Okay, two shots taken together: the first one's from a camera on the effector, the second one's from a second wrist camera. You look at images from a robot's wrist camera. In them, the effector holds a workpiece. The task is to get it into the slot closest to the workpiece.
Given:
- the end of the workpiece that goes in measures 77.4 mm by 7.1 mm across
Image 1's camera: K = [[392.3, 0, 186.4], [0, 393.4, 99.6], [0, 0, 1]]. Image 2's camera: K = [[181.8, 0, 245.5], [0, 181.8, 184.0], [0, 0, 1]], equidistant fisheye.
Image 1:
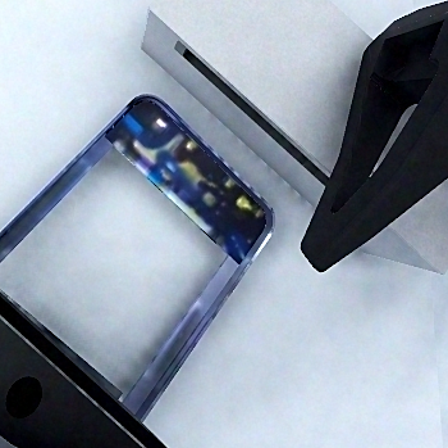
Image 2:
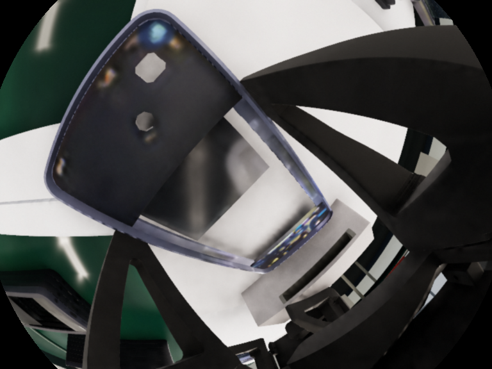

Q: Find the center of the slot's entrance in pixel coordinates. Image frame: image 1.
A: (264, 125)
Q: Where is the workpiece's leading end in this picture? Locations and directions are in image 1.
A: (214, 152)
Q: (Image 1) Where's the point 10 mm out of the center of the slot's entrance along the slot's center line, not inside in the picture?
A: (247, 145)
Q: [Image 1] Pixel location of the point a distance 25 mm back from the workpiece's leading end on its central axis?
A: (174, 200)
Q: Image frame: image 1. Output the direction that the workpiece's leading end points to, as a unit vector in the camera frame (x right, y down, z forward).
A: [0.64, -0.68, 0.36]
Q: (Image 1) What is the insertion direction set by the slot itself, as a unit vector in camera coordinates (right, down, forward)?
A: [0.65, -0.71, 0.28]
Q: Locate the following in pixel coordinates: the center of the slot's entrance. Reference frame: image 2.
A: (317, 268)
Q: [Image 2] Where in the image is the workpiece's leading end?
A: (298, 244)
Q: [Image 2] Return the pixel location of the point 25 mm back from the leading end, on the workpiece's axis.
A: (286, 237)
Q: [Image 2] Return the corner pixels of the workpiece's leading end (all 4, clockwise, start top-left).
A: (267, 266), (326, 213), (331, 218), (270, 272)
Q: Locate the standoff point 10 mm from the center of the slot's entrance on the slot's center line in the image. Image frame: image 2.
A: (313, 267)
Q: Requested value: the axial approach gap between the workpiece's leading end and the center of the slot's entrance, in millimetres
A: 15.0 mm
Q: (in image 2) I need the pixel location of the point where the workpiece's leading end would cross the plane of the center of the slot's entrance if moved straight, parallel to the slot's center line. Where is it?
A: (305, 248)
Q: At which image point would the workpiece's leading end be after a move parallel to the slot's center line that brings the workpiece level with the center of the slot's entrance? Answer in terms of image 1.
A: (236, 125)
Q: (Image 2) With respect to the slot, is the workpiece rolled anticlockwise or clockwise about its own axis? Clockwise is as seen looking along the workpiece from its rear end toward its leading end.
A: Clockwise
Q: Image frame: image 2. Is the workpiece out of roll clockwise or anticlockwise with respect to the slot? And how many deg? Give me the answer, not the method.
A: Clockwise, 5 degrees
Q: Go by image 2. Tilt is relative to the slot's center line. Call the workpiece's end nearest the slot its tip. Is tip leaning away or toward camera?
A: away
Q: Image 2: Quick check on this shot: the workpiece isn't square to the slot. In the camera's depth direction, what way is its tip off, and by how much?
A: Away from the camera, 5°
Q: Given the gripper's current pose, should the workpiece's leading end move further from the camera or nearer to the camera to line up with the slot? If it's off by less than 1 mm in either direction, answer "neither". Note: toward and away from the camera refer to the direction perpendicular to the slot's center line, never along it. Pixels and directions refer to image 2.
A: Nearer
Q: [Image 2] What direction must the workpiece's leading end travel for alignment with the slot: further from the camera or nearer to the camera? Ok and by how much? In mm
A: Nearer, 19.8 mm
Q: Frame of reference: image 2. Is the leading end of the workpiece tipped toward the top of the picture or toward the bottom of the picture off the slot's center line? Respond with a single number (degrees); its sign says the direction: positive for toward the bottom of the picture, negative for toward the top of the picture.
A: -1
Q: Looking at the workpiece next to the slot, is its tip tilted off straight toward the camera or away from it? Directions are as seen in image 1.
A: Its tip is tilted off away from the camera.
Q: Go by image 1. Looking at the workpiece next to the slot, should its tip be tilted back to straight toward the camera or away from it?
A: Its tip should be tilted back toward the camera.
